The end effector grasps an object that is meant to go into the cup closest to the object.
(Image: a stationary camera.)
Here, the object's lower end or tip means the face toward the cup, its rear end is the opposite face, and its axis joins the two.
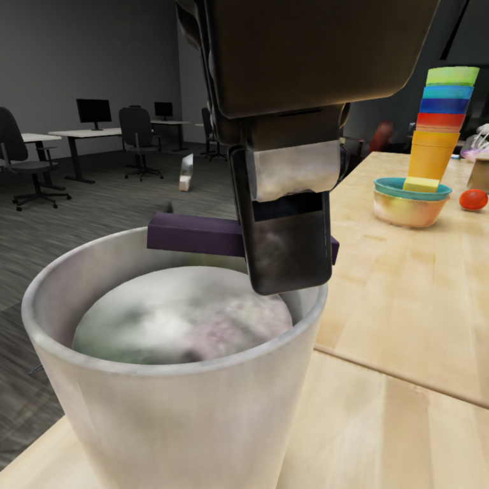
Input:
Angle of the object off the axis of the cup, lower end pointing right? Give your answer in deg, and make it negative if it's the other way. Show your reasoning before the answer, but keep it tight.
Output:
Lower end at (241, 249)
10 mm back along its center line: (245, 217)
If it were straight, that would be at (242, 218)
The difference has a component of 3.5 px right
At about 3.41 px/mm, that's 3.5 / 3.41 = 1.0 mm
Its rear end leans asin(1.0 / 10) = 6° that way, so its lower end points left
So: -6
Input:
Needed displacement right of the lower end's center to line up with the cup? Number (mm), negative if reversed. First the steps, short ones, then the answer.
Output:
Lower end at (241, 249), cup at (186, 268)
Gap along the axis ≈ 15.1 mm
Pushed straight in, it lands at (240, 291)
Its miss has a component of 53.2 px right
Scale that way ≈ 2.91 px/mm
Offset = 53.2 / 2.91 = 18.3 mm
So: -18.3
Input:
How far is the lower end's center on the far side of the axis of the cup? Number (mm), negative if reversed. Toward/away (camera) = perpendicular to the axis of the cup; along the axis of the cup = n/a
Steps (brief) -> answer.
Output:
Lower end at (241, 249), cup at (186, 268)
Gap along the axis ≈ 15.1 mm
Pushed straight in, it lands at (240, 291)
Its miss has a component of 24.9 px closer to the camera
Scale that way ≈ 1.48 px/mm
Offset = 24.9 / 1.48 = 16.8 mm
So: -16.8
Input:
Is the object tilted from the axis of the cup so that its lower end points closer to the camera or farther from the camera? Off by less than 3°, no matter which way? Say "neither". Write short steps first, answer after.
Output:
If it were straight, the object would be seen about 65° from end-on
It's seen about 70° from end-on
Its rear end leans 70 - 65 = 5° farther from the camera, so its lower end points closer to the camera
So: closer
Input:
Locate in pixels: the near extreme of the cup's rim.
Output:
(172, 369)
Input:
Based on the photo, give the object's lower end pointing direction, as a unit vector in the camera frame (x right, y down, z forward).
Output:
[-0.12, 0.94, 0.33]
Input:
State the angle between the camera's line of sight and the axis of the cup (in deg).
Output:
62°
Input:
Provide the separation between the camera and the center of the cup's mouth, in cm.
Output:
11.4 cm
